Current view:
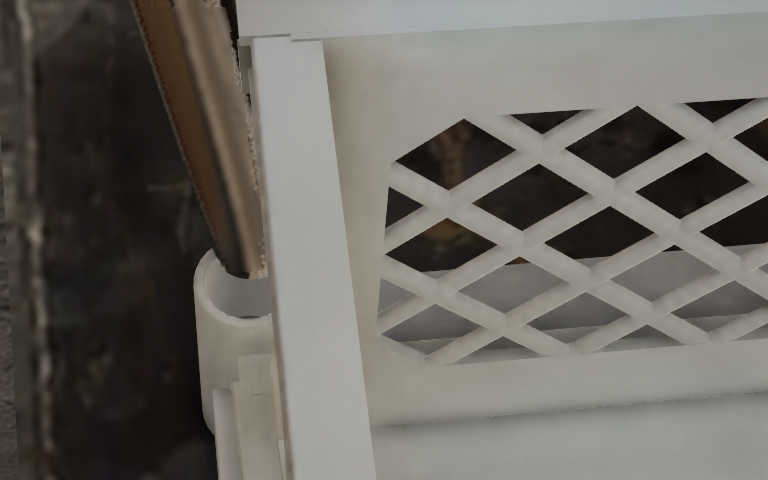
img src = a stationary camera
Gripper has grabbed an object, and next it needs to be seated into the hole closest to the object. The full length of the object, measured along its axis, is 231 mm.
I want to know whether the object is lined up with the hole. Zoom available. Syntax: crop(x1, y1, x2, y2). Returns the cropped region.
crop(60, 70, 390, 400)
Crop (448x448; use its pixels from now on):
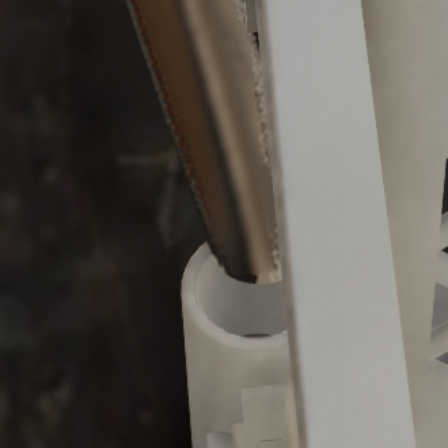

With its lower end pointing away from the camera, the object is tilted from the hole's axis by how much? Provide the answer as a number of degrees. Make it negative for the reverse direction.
-6

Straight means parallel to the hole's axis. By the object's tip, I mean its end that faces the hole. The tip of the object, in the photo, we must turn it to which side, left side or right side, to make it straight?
left

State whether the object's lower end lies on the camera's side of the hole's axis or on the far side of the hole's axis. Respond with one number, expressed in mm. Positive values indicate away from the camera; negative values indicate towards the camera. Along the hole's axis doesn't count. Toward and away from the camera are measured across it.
2.0

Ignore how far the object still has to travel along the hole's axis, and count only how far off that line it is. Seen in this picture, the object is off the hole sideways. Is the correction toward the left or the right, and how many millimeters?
Toward the left, 1.5 mm

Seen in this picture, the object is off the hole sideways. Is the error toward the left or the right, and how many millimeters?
Toward the right, 1.5 mm

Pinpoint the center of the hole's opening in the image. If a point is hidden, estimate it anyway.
[256, 285]

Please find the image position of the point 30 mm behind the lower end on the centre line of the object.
[222, 91]

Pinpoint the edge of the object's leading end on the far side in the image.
[266, 191]

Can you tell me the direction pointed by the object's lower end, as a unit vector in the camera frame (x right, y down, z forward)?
[0.12, 0.60, 0.79]

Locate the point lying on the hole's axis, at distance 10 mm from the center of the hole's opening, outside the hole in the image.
[255, 246]

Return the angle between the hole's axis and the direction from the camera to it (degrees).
31°

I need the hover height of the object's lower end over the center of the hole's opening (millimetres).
9.3 mm

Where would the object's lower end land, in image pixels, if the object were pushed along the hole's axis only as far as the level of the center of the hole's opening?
[267, 272]

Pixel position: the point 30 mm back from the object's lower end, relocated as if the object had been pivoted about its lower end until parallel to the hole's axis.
[265, 108]
